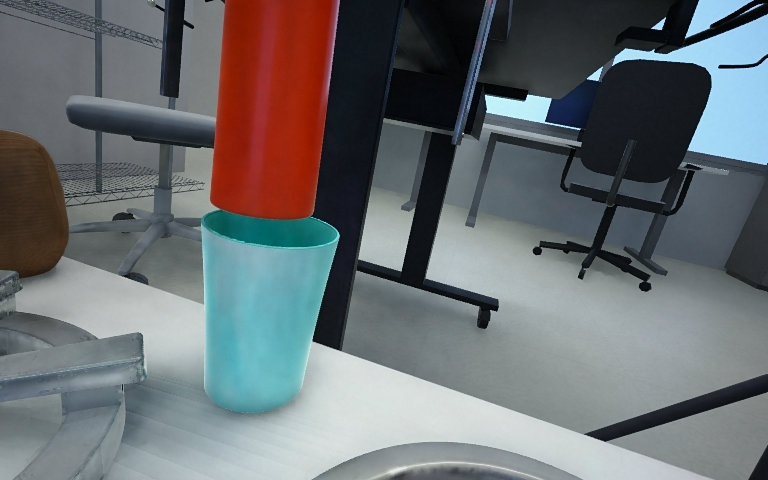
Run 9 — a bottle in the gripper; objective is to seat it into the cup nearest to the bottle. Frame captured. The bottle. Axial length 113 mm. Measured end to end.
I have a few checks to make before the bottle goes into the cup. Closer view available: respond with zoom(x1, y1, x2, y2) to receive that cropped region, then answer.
zoom(0, 0, 430, 430)
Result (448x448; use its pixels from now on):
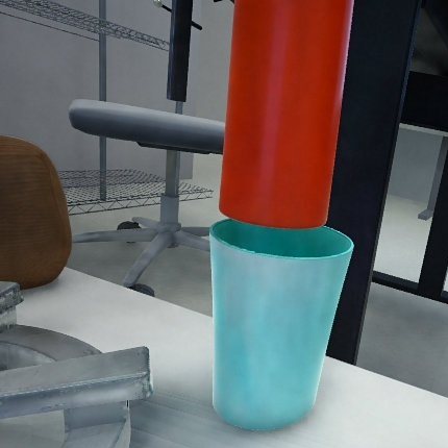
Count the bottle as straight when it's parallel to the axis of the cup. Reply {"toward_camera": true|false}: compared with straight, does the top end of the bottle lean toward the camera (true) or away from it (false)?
{"toward_camera": false}
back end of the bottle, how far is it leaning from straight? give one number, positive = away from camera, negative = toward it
+1.9°
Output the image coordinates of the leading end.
(274, 216)
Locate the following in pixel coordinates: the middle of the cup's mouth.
(285, 234)
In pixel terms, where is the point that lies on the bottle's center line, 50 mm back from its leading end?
(291, 62)
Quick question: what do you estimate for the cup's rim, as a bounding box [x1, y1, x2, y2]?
[212, 216, 351, 257]
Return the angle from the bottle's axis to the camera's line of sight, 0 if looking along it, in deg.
78.0°
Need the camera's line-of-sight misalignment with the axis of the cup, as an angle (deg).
73.9°
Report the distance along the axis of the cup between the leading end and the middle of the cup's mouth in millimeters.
5.8 mm
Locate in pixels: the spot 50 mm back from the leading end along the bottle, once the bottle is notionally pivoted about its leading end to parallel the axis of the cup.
(291, 61)
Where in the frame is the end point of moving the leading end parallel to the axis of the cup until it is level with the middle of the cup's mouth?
(272, 232)
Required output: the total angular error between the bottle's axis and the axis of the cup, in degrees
1.9°
